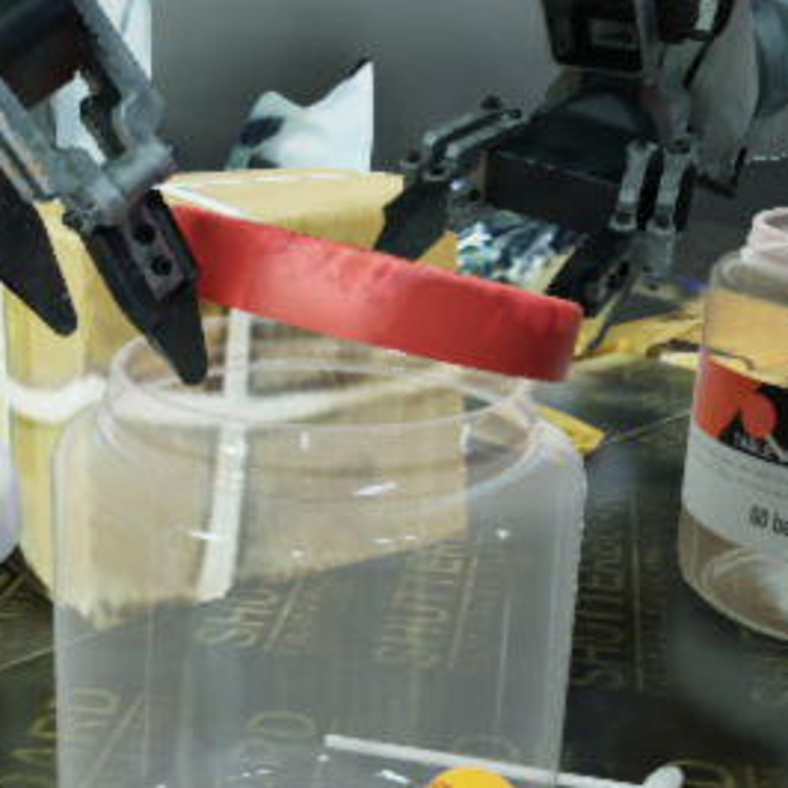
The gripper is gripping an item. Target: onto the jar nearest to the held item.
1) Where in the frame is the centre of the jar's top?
(323, 363)
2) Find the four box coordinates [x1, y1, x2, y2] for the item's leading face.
[149, 275, 567, 382]
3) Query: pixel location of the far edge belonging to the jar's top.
(327, 313)
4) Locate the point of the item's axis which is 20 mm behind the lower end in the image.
(375, 262)
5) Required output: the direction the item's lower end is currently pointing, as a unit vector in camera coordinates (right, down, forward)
[-0.24, 0.96, 0.12]
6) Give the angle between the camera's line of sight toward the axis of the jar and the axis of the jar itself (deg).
74.2°
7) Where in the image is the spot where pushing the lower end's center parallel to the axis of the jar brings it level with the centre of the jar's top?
(356, 394)
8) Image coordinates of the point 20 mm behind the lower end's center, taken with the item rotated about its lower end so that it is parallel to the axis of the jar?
(362, 262)
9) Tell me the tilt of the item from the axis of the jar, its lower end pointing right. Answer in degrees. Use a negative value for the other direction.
-11.7
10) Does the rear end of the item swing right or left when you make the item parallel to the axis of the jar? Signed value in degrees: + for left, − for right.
11.7
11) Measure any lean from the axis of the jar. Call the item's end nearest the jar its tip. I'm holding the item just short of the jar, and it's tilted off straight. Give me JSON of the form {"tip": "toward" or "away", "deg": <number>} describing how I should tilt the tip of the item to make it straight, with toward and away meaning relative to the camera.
{"tip": "away", "deg": 10.8}
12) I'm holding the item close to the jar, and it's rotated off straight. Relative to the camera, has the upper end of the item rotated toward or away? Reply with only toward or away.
away
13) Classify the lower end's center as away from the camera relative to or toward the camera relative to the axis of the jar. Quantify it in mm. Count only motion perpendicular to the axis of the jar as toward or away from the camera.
Unclear from this view: probably between 39.0 mm toward and 24.0 mm toward. I'd look again from closer, or from another side.
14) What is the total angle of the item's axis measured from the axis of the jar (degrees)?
15.9°
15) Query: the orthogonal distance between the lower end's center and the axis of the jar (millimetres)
34.8 mm
